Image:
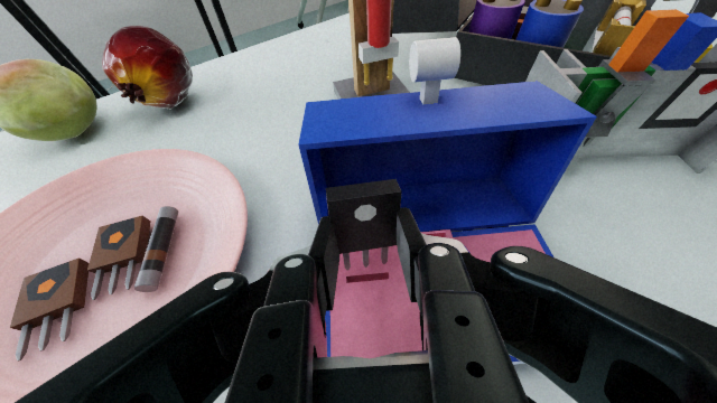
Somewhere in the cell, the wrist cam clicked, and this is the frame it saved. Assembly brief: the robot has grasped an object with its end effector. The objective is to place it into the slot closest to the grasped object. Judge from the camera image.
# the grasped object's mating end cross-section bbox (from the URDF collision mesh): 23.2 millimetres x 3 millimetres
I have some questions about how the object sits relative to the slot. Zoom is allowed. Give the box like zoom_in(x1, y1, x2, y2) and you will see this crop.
zoom_in(300, 160, 440, 300)
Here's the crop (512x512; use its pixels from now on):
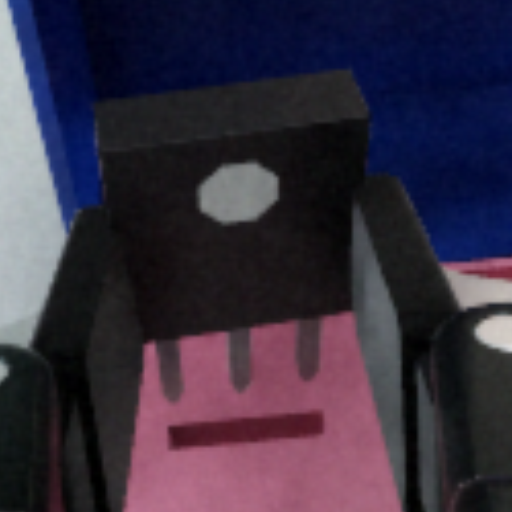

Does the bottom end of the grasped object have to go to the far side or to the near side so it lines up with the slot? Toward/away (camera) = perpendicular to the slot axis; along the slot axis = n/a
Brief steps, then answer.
Leading end at (240, 390), slot at (246, 430)
Gap along the axis ≈ 13.0 mm
Pushed straight in, it lands at (243, 423)
Its miss has a component of 7.5 px to the far side
Scale that way ≈ 6.12 px/mm
Offset = 7.5 / 6.12 = 1.2 mm
Final answer: near side

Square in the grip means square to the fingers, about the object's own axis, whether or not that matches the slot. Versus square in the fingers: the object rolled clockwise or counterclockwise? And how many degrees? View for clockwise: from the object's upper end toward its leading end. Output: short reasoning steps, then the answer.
Across its leading end, its midline runs from (168, 401) to (312, 378)
Square in the fingers, that would run from (167, 393) to (313, 386)
So it's rolled about 7° counterclockwise
Final answer: counterclockwise, 7°

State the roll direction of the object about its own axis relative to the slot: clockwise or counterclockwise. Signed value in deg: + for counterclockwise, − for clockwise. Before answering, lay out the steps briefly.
Across its leading end, its midline runs from (168, 401) to (312, 378)
Matched to the slot, that would run from (167, 396) to (313, 384)
So it's rolled about 5° counterclockwise
Final answer: 5

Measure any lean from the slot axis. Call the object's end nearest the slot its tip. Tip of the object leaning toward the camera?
Yes

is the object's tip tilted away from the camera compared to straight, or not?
no

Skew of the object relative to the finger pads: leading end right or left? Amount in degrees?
left, 3°

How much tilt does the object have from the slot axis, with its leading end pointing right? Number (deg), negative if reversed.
-1

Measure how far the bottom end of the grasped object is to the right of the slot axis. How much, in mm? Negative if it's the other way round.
-0.4

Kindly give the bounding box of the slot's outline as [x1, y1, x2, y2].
[167, 410, 326, 450]

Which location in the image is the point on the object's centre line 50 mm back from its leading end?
(230, 135)

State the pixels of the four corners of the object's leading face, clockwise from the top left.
(167, 396), (310, 373), (313, 384), (169, 407)

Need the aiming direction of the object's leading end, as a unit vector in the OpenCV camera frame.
[0.04, 0.75, 0.67]

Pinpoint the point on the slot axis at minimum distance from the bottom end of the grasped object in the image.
(244, 397)
